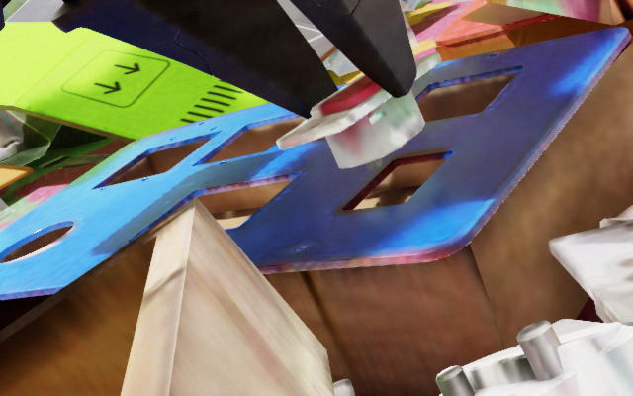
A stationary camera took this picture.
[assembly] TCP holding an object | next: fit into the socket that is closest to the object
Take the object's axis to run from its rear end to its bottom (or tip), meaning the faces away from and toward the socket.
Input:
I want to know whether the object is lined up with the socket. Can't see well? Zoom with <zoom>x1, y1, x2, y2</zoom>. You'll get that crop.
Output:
<zoom>320, 40, 510, 230</zoom>
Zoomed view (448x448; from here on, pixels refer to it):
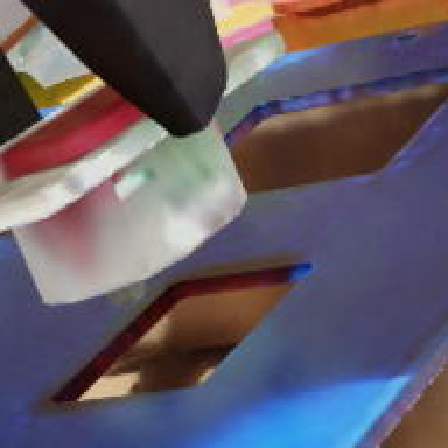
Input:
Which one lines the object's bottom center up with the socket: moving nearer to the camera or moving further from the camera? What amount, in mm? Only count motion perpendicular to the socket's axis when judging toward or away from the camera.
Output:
6.1 mm nearer
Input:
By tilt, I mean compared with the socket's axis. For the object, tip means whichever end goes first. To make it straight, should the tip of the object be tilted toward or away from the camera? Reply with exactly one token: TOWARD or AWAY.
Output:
AWAY
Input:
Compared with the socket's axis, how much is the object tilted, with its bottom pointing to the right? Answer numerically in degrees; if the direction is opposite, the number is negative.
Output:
4
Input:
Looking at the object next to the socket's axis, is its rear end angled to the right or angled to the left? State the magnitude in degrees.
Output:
4° left
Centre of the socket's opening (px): (186, 332)
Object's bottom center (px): (159, 276)
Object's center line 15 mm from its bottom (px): (107, 160)
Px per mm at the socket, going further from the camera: 2.7
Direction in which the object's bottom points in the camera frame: [0.41, 0.89, 0.19]
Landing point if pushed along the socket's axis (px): (174, 319)
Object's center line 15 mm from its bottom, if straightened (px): (116, 159)
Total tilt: 7°
